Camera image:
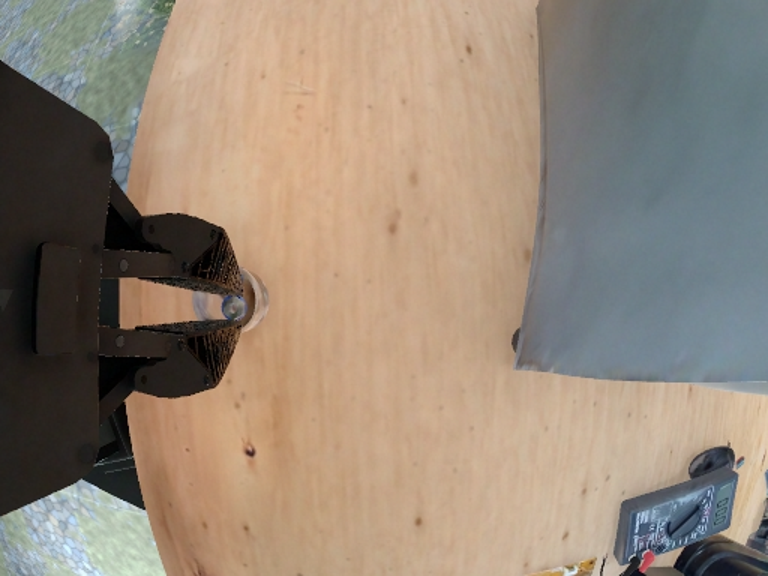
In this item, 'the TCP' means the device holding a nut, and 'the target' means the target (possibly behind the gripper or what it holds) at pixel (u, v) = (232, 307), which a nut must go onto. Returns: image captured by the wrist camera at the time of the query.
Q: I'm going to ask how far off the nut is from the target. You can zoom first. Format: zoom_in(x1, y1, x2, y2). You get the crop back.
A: zoom_in(180, 230, 330, 380)
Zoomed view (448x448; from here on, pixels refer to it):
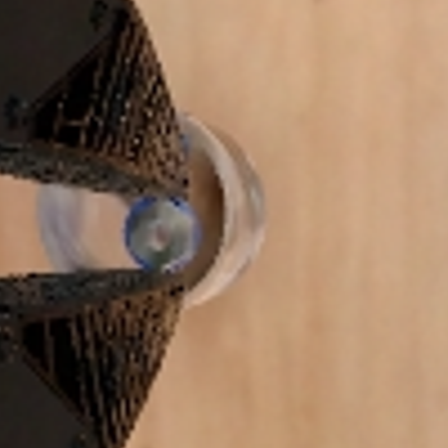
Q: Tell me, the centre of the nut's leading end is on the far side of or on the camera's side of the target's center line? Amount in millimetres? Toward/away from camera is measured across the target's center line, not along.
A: Camera's side, 8.5 mm
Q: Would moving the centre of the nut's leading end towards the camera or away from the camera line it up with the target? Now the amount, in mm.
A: Away, 8.5 mm
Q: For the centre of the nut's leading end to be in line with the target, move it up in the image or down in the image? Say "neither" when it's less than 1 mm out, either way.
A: neither
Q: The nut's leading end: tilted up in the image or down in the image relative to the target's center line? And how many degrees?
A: Hard to tell from this view: probably between 32 degrees up and 11 degrees down. I'd look again from closer, or from another side.
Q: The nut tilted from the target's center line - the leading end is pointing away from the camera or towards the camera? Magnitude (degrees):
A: Unclear from this view: somewhere between 40 degrees towards and 7 degrees away. A closer look or another angle would help.
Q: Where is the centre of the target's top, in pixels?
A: [158, 233]
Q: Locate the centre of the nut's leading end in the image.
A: [166, 235]
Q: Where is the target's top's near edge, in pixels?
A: [194, 234]
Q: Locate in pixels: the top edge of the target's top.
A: [159, 194]
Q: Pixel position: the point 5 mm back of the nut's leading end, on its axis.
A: [158, 234]
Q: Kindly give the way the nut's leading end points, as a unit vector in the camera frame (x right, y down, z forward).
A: [-0.07, 0.06, 1.00]
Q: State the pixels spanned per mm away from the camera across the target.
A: 4.5
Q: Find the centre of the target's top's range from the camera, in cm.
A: 23.1 cm
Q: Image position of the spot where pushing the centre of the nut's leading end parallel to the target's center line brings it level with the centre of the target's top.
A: [196, 236]
